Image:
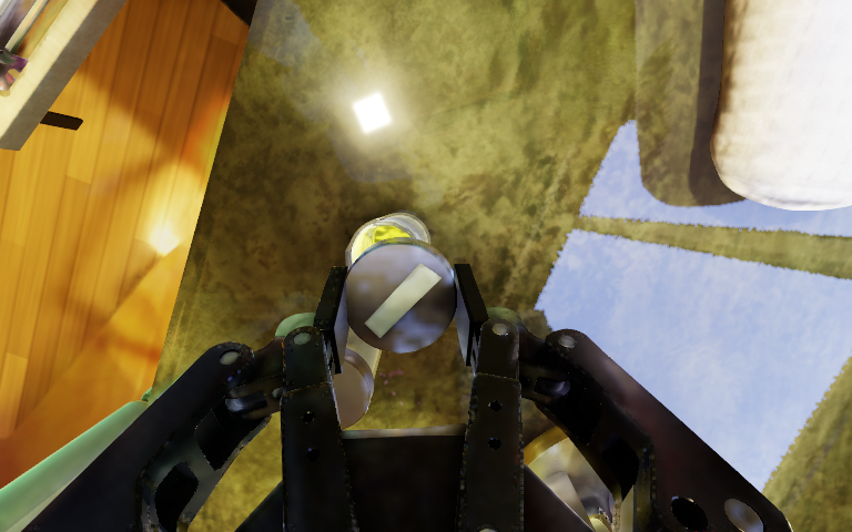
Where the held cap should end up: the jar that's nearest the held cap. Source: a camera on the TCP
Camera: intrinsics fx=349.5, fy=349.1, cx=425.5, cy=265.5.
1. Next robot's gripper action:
Shift the held cap 11.2 mm to the left and 7.1 mm toward the top of the picture. Then slide it straight on.
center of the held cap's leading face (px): (402, 290)
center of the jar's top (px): (383, 261)
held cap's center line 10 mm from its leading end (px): (401, 297)
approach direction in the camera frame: [0.00, -0.18, 0.98]
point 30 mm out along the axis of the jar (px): (375, 273)
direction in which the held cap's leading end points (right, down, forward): [-0.03, -0.20, 0.98]
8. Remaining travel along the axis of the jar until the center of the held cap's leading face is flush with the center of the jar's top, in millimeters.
Unclear when looking along the axis: roughly 16 to 35 mm. A look from the side would settle it.
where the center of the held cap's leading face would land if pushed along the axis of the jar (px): (406, 274)
